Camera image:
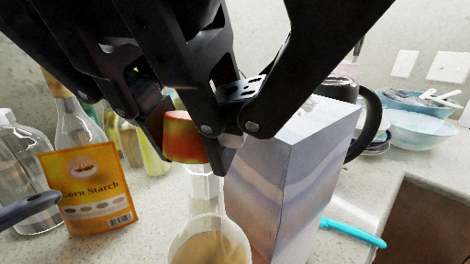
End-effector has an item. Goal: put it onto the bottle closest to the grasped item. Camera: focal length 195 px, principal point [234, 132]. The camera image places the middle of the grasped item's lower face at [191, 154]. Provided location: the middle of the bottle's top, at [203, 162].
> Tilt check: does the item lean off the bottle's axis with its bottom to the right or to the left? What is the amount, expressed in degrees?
Left, 9.4°
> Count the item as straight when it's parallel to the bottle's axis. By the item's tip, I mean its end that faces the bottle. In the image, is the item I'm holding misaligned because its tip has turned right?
No
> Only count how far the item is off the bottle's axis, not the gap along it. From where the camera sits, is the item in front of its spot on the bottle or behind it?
in front
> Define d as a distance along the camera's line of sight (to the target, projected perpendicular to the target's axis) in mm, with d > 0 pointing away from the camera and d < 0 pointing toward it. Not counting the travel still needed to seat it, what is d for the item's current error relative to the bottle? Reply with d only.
-4.6
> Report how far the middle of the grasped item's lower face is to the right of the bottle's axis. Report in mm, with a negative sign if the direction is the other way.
-6.8
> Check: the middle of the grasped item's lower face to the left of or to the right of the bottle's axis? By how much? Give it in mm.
Left, 6.8 mm
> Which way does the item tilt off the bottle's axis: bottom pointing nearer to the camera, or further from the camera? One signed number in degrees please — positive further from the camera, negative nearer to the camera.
-13.6
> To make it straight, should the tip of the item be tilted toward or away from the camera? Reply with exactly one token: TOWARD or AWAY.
AWAY
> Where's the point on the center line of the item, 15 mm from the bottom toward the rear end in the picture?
[193, 128]
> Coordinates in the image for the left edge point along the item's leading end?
[162, 153]
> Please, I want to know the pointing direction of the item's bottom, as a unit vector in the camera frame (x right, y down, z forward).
[-0.13, 0.97, 0.21]
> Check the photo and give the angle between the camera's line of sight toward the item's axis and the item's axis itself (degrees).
70.2°
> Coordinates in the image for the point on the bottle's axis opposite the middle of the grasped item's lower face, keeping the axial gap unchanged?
[202, 149]
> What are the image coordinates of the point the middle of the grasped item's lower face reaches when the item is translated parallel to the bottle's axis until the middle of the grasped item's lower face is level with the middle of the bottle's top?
[192, 168]
